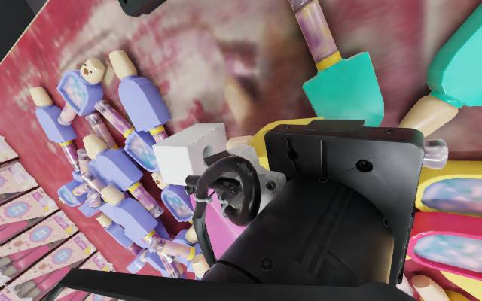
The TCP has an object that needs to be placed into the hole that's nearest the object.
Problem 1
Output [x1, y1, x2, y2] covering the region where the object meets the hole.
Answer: [170, 90, 270, 190]
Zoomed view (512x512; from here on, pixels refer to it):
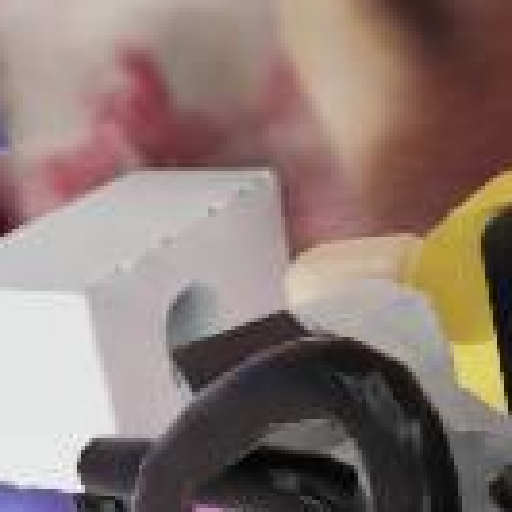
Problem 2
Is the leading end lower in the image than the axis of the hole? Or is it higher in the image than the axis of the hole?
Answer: higher
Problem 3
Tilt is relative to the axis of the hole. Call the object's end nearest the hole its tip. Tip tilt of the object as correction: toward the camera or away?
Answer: As correction, the tip should be tilted 12° toward the camera.
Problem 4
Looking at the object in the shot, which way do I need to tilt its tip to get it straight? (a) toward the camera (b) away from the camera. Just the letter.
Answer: a
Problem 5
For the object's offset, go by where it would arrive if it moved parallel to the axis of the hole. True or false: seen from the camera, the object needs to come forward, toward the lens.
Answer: True
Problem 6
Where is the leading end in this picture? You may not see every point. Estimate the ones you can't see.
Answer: (305, 290)
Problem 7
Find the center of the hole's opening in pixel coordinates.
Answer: (196, 341)
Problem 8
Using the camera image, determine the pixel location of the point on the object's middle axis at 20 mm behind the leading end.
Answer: (372, 293)
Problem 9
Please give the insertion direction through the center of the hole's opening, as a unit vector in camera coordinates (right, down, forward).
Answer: [-0.93, -0.05, 0.37]
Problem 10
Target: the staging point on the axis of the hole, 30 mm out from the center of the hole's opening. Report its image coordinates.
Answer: (309, 349)
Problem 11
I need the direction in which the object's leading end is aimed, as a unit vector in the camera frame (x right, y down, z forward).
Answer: [-0.83, -0.04, 0.56]
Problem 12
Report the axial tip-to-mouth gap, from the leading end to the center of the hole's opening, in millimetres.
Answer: 20.3
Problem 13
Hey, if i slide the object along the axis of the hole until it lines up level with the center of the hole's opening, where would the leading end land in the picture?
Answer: (234, 287)
